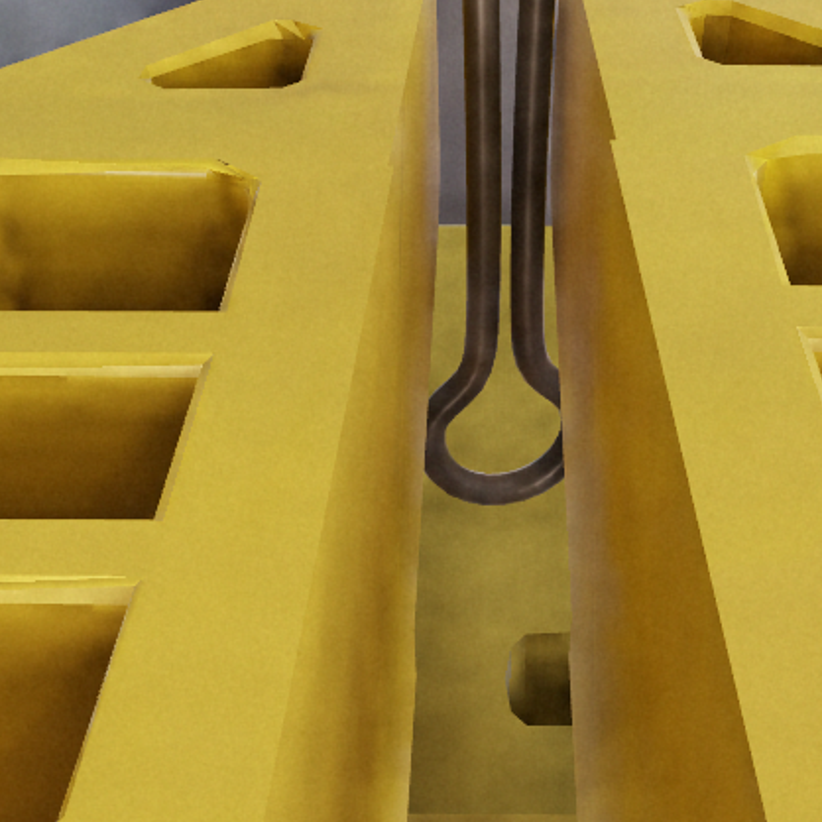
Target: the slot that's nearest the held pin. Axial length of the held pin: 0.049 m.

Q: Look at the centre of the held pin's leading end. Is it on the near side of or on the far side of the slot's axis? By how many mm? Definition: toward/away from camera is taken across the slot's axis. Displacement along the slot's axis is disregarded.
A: 0 mm
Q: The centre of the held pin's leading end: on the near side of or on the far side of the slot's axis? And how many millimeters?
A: 0 mm
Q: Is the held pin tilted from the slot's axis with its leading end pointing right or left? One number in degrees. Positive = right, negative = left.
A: 1
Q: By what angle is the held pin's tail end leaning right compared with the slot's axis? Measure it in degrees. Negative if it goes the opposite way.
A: -1
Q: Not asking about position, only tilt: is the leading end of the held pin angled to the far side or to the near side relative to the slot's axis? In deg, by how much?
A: near side, 18 degrees
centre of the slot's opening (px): [624, 676]
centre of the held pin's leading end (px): [502, 501]
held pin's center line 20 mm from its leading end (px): [507, 125]
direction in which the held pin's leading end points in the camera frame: [0.01, 0.76, 0.65]
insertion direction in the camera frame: [0.02, 0.52, 0.85]
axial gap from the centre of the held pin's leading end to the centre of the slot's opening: 16 mm
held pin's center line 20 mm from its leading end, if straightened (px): [506, 228]
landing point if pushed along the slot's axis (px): [500, 661]
